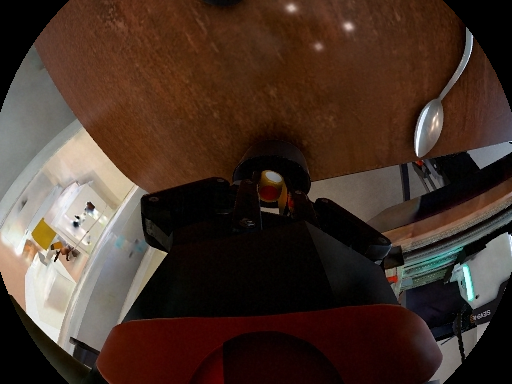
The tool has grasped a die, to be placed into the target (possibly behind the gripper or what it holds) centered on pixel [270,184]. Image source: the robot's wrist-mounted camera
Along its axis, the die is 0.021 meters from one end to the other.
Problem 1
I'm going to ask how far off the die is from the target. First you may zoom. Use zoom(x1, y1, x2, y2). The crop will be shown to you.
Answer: zoom(200, 70, 370, 240)
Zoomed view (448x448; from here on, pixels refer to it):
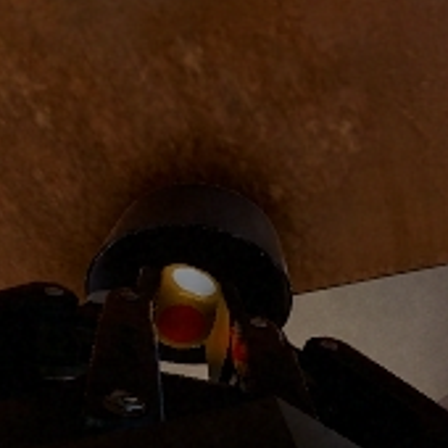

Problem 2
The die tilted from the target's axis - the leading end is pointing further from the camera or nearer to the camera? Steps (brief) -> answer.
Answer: If it were straight, the die would be seen about 44° from end-on
It's seen about 31° from end-on
Its tail end leans 44 - 31 = 13° nearer to the camera, so its leading end points further from the camera
Answer: further

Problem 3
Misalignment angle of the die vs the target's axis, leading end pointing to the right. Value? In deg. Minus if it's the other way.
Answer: -3

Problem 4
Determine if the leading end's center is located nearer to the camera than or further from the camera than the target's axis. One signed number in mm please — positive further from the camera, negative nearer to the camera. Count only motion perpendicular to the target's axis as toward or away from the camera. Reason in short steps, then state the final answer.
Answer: Leading end at (184, 289), target at (187, 302)
Gap along the axis ≈ 14.2 mm
Pushed straight in, it lands at (189, 264)
Its miss has a component of 38.5 px nearer to the camera
Scale that way ≈ 1.85 px/mm
Offset = 38.5 / 1.85 = 20.8 mm
Answer: -20.8
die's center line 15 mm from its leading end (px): (182, 312)
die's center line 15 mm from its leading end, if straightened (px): (178, 320)
